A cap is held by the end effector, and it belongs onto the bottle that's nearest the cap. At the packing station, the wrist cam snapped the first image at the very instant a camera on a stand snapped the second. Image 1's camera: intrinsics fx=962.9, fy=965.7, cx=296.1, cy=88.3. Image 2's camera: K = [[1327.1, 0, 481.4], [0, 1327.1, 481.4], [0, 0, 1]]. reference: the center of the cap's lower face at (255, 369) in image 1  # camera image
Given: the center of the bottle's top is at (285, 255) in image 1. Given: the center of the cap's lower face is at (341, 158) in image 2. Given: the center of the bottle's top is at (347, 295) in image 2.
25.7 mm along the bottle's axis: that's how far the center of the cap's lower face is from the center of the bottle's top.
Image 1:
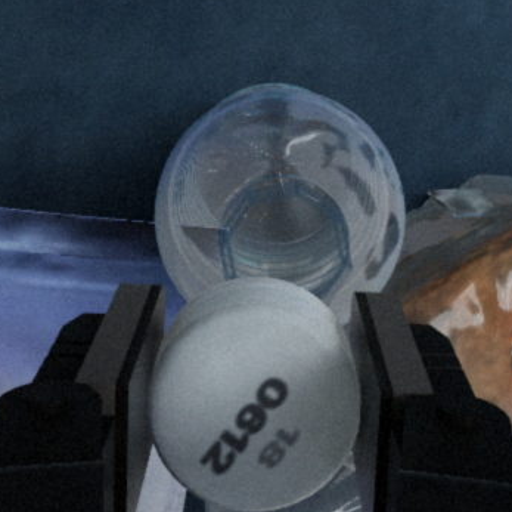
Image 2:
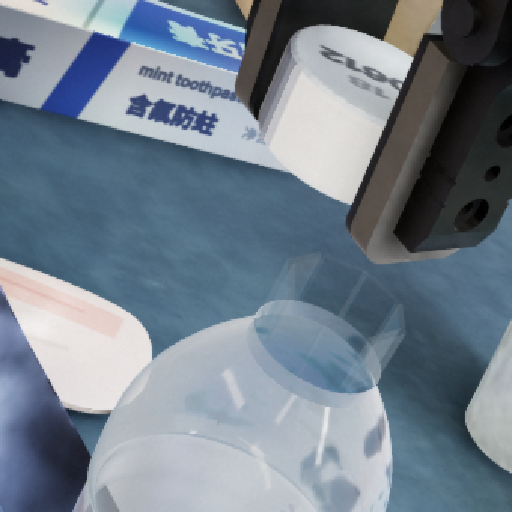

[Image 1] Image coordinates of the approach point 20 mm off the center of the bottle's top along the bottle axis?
(289, 280)

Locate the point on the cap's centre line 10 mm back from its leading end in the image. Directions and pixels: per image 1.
(254, 394)

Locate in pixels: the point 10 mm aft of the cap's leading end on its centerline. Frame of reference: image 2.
(365, 107)

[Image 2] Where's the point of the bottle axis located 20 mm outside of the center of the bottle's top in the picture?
(397, 208)

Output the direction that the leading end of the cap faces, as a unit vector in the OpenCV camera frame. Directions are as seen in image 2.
[-0.45, 0.68, 0.58]

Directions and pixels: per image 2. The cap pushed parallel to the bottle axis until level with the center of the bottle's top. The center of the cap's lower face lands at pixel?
(279, 276)

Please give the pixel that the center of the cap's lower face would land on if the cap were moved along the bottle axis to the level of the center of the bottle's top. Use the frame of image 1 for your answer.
(255, 324)

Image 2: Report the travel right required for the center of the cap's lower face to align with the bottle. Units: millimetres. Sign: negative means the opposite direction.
12.2

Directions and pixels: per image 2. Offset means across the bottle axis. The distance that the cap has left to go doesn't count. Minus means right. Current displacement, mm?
12.2 mm

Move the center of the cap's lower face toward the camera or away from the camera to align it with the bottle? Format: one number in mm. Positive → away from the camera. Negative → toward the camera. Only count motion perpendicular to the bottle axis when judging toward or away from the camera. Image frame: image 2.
6.3

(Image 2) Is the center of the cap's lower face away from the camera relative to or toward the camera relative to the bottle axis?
Toward

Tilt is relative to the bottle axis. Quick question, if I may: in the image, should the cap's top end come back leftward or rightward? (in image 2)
It should come back 2° rightward.

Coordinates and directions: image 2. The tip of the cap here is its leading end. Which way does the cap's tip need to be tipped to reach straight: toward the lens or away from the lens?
Toward the lens, by 2°.
